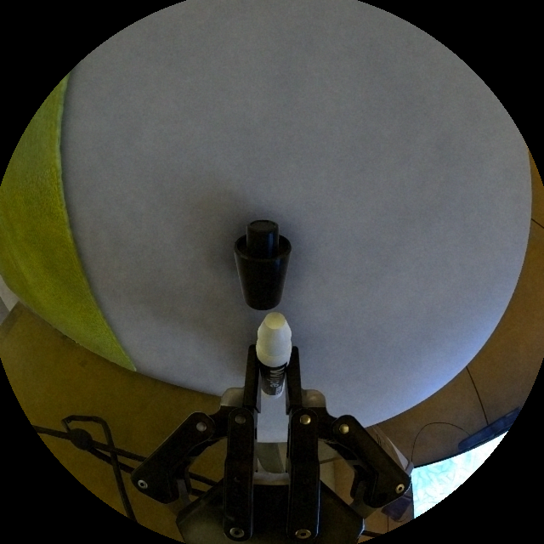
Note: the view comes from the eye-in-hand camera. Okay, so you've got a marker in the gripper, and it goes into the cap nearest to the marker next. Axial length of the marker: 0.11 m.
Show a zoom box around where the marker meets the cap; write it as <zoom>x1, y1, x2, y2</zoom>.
<zoom>210, 260, 340, 390</zoom>
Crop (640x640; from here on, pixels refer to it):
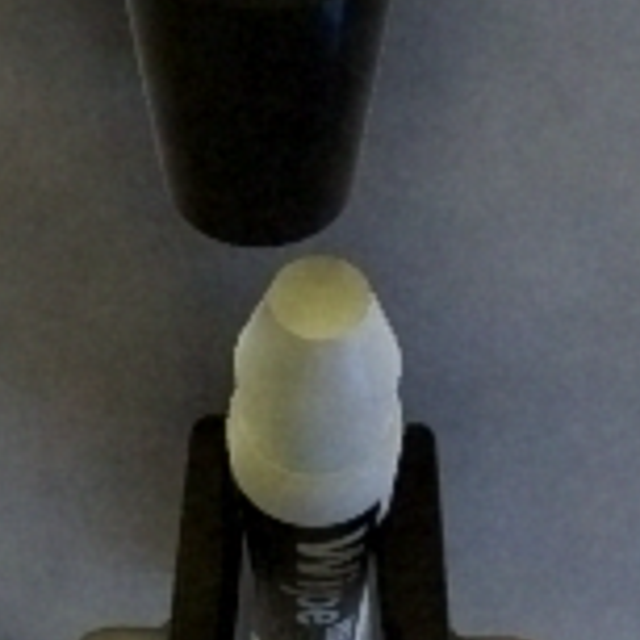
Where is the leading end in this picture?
[320, 296]
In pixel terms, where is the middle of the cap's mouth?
[259, 176]
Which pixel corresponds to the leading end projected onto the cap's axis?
[259, 219]
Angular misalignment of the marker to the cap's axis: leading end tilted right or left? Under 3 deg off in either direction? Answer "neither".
neither
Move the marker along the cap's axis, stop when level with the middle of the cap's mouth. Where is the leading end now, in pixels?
[322, 254]
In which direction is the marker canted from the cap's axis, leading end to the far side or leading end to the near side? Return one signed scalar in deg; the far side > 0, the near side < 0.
-4
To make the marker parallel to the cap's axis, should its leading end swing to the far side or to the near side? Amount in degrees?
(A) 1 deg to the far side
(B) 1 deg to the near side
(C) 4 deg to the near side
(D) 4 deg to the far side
D
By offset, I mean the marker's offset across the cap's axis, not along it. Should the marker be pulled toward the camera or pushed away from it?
pushed
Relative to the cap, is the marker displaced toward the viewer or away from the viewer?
Toward the viewer
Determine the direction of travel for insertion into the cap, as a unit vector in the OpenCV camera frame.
[0.03, -0.79, -0.61]
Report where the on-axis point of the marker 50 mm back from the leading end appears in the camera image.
[310, 522]
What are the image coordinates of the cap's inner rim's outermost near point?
[255, 245]
